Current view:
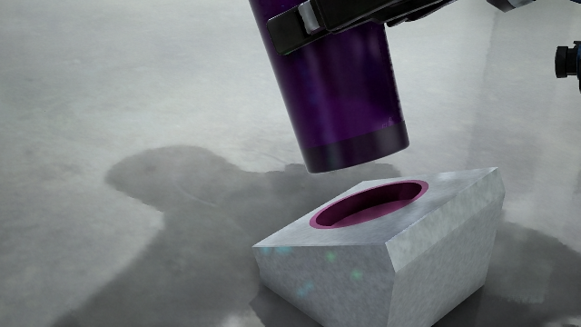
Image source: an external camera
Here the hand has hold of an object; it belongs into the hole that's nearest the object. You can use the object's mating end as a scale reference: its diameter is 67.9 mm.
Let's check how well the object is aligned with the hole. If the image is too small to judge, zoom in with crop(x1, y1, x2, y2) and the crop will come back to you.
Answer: crop(280, 40, 560, 320)
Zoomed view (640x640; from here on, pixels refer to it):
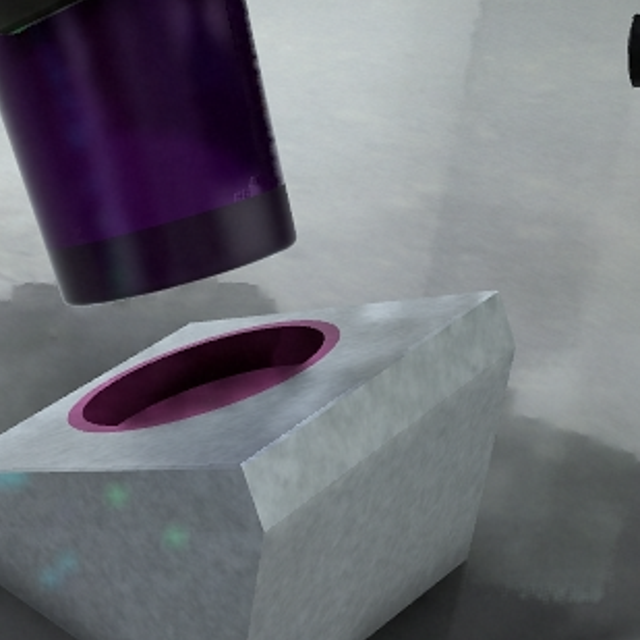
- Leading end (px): (180, 275)
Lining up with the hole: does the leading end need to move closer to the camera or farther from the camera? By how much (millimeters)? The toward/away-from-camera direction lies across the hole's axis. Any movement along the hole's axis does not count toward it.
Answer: Hard to tell from this view: somewhere between 5.0 mm closer and 5.0 mm farther. A closer look or another angle would help.
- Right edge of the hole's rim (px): (323, 333)
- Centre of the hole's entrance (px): (202, 373)
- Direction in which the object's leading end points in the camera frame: [0.27, 0.96, 0.07]
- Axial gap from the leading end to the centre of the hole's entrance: 28.4 mm
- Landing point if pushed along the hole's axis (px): (212, 369)
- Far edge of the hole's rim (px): (193, 346)
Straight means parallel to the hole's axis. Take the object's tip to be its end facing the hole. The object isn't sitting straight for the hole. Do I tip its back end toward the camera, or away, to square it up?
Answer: Toward
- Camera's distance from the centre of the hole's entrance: 48.5 cm
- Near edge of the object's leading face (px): (185, 285)
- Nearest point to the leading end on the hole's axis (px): (169, 279)
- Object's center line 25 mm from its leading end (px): (156, 187)
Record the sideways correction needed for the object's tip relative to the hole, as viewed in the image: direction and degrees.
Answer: Right, 3°
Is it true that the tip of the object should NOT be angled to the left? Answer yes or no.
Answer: yes
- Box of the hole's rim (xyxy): [82, 325, 324, 425]
